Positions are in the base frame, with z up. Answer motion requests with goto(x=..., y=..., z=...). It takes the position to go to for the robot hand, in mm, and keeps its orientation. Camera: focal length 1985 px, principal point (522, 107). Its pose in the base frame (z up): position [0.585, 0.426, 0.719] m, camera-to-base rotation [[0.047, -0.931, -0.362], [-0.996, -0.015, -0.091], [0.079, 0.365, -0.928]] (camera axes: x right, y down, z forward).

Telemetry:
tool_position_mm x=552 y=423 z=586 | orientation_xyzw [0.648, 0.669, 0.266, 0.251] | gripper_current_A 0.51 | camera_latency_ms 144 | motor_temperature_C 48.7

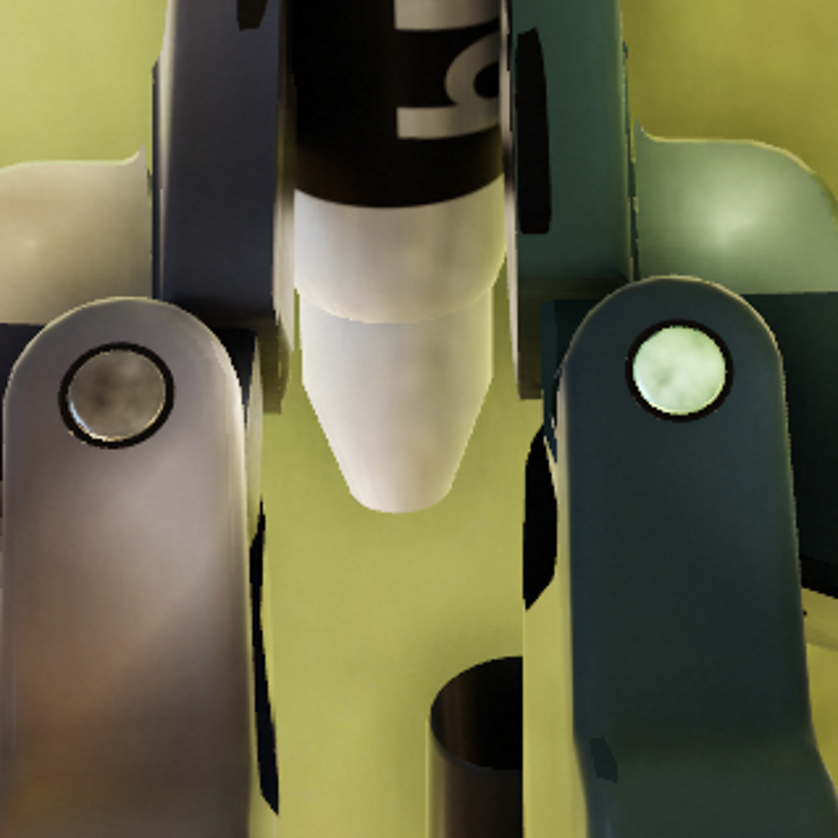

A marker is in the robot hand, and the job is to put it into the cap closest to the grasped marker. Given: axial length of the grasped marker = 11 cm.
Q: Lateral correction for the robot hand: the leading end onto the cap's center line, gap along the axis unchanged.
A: goto(x=553, y=415, z=586)

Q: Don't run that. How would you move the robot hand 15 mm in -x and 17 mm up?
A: goto(x=537, y=423, z=603)
